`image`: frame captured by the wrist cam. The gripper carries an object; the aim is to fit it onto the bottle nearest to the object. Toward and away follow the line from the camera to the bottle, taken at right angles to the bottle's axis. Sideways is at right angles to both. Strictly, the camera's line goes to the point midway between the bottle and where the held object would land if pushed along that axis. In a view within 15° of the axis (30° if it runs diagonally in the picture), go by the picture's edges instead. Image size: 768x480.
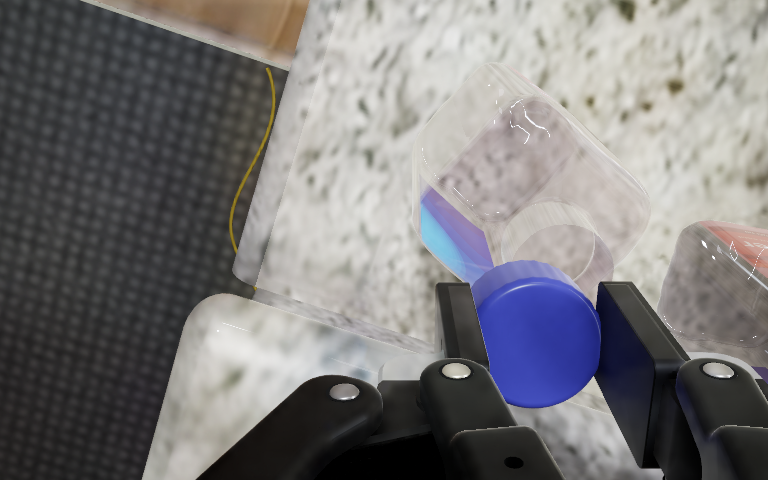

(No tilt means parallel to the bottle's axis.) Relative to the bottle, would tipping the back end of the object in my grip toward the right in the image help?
No
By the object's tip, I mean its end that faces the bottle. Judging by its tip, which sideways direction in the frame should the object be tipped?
Right
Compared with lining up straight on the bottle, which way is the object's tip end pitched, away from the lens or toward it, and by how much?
Away from the lens, 6°
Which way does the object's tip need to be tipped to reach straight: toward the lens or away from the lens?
Toward the lens, by 6°.
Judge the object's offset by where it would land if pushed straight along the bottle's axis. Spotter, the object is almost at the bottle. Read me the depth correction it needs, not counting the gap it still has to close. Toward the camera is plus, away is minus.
+3.1 mm
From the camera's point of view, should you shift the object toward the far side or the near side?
The near side
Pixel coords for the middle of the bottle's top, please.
(561, 273)
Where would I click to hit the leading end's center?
(523, 323)
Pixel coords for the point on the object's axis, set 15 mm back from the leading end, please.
(534, 343)
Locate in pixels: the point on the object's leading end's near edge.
(497, 265)
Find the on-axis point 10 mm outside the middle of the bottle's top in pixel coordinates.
(569, 288)
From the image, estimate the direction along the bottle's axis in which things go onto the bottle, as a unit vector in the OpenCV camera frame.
[0.03, -0.31, 0.95]
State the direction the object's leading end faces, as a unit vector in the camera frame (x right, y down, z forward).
[0.01, -0.19, 0.98]
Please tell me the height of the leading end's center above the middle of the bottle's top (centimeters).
1.19 cm
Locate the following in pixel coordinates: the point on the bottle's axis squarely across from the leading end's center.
(570, 291)
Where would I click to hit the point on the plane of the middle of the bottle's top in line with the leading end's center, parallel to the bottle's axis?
(516, 303)
